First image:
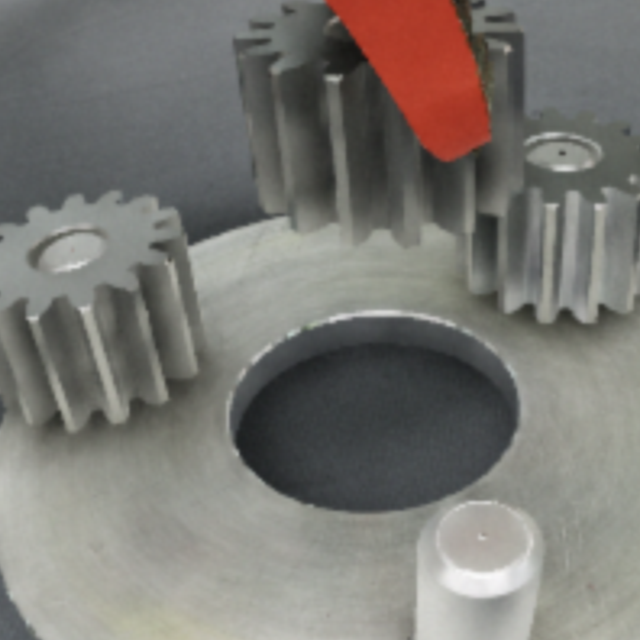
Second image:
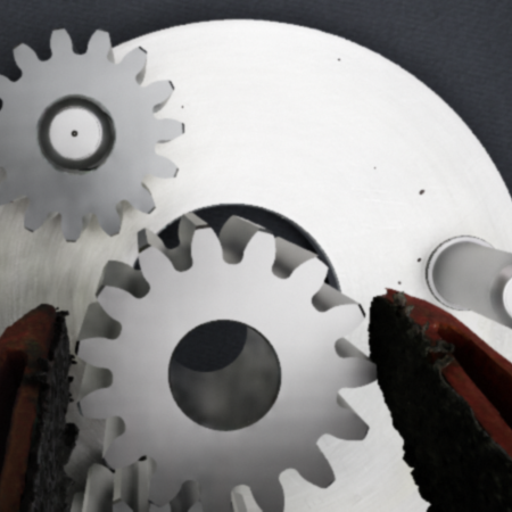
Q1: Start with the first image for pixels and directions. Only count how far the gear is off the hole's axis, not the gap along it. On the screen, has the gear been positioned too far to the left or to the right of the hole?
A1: It has been positioned too far to the right.
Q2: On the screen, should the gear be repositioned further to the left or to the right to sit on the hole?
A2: It should be repositioned further to the left.
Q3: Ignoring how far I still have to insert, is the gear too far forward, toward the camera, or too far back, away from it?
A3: It's too far back.
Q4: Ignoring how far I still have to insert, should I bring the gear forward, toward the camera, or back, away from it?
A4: I should bring it forward.
